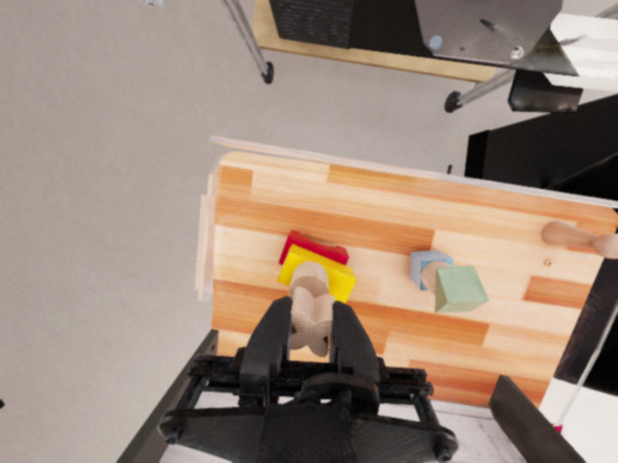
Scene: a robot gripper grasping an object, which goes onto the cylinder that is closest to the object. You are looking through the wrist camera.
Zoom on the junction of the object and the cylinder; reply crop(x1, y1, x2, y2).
crop(260, 250, 360, 350)
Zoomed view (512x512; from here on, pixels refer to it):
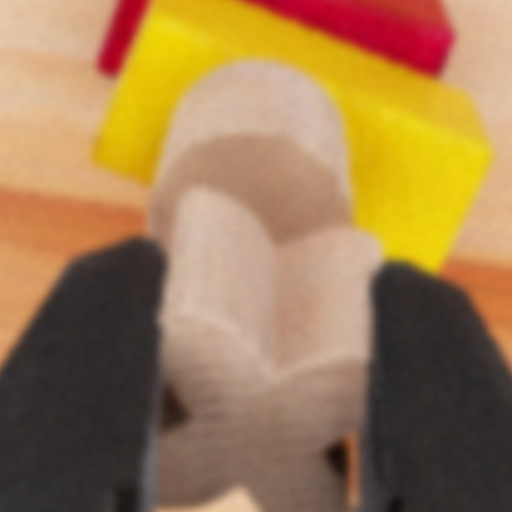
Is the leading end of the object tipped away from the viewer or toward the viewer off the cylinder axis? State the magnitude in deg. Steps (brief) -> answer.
If it were straight, the object would be seen about 29° from end-on
It's seen about 34° from end-on
Its tail end leans 34 - 29 = 5° away from the viewer, so its leading end points toward the viewer
So: 5 degrees toward
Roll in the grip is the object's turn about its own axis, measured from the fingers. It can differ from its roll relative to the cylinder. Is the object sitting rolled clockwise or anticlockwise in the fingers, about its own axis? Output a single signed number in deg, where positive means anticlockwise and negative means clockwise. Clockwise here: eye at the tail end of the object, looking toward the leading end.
-10
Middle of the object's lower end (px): (261, 296)
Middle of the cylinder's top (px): (250, 226)
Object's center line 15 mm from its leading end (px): (258, 375)
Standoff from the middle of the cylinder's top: 19.8 mm
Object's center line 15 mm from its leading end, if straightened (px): (257, 365)
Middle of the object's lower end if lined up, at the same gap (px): (244, 298)
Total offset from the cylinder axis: 2.2 mm
